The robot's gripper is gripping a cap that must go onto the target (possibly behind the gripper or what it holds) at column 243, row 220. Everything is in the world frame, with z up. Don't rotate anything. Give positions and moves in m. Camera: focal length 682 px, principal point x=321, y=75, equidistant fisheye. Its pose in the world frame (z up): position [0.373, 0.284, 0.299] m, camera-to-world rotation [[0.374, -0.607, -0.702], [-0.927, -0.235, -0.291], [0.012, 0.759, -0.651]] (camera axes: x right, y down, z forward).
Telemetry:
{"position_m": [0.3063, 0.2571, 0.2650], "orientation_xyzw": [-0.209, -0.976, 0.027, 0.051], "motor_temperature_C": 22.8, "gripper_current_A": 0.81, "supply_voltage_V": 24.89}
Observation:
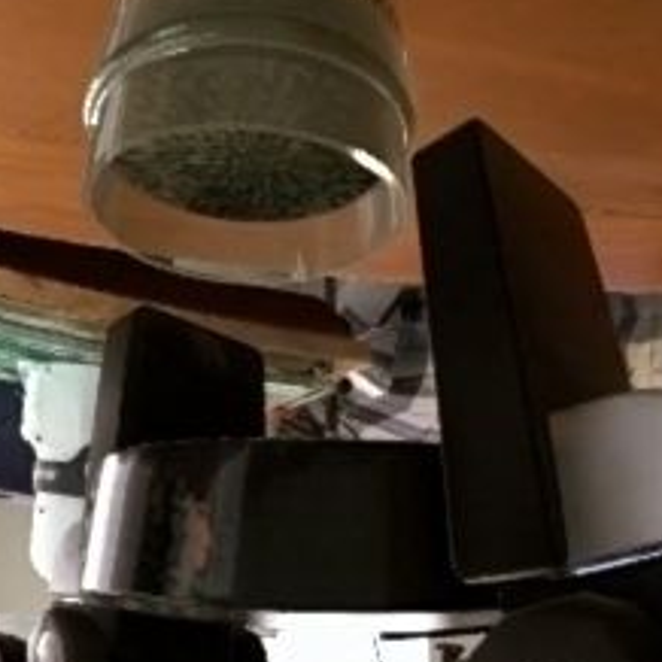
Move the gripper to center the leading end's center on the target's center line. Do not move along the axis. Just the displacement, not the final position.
[-0.0073, 0.0078, 0.0000]
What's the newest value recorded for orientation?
[-0.209, -0.976, 0.027, 0.051]
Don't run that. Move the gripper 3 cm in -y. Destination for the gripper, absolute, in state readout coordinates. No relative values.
[0.3063, 0.2271, 0.2650]
